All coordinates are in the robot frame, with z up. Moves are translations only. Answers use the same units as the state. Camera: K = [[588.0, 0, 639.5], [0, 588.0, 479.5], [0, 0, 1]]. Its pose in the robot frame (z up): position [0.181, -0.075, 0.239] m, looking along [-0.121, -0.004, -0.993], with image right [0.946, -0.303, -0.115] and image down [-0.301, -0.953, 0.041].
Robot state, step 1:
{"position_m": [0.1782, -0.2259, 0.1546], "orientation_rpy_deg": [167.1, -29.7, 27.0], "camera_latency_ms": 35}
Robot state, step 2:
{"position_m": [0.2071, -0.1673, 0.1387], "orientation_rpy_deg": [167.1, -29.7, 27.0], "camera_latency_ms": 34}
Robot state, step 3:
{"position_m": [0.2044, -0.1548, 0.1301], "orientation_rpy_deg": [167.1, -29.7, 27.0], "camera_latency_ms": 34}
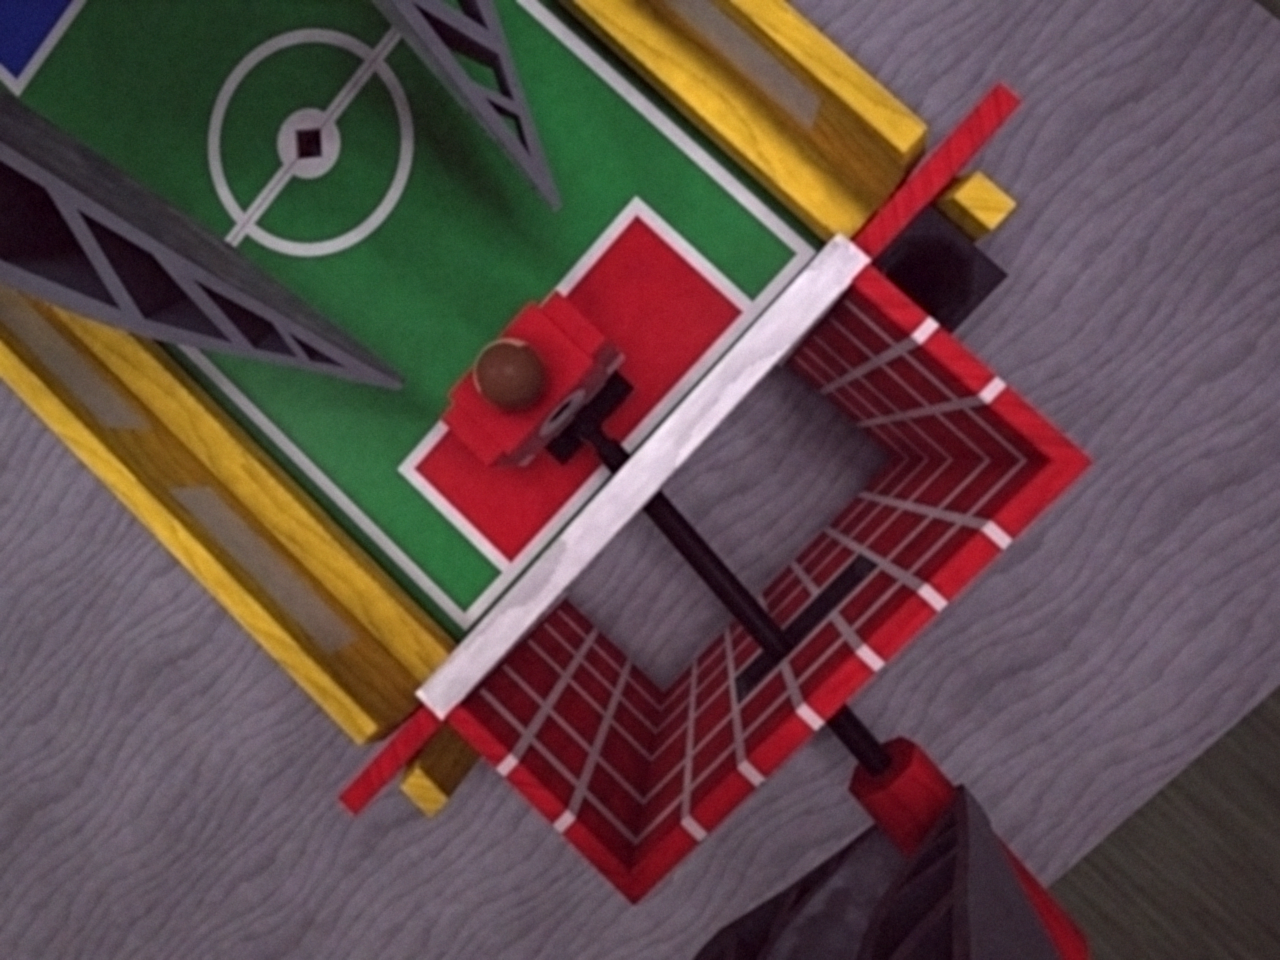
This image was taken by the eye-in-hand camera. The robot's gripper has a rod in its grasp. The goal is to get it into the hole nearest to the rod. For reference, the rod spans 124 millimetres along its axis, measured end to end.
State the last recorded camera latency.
34 ms
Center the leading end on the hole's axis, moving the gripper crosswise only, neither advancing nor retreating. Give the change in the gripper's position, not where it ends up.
[-0.0013, -0.0007, 0.0025]
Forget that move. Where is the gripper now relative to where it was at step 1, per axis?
[0.0262, 0.0711, -0.0245]
